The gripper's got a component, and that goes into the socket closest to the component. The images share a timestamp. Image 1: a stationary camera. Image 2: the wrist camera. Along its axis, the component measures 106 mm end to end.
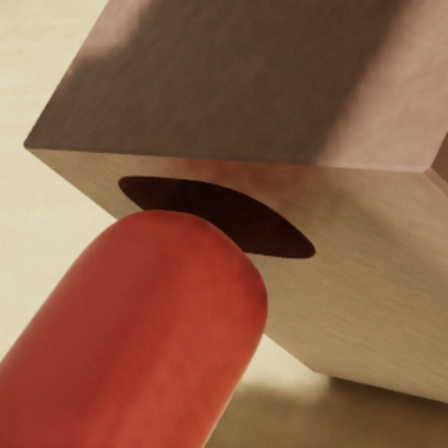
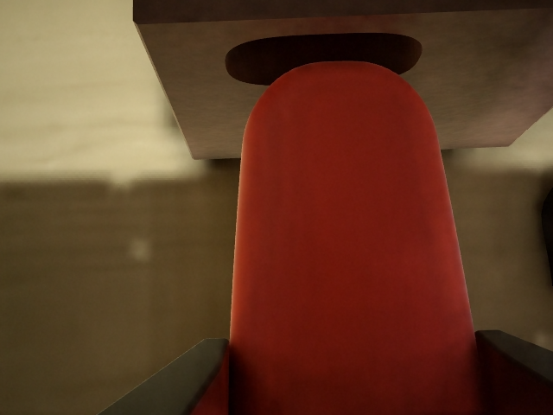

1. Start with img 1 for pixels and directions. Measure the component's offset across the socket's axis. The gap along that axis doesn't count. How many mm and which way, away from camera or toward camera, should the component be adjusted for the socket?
1.9 mm away from the camera.
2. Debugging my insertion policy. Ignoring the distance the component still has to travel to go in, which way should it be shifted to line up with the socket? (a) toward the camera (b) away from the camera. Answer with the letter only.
b
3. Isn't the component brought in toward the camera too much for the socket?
Yes
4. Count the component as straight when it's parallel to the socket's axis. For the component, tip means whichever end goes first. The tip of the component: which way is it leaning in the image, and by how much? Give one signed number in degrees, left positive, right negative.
-5°
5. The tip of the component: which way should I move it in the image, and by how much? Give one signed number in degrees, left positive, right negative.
5°
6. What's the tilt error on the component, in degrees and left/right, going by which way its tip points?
5° right
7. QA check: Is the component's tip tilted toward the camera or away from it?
The tip is tilted 2° away from the camera.
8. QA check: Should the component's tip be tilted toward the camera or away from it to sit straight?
The tip should be tilted 2° toward the camera.
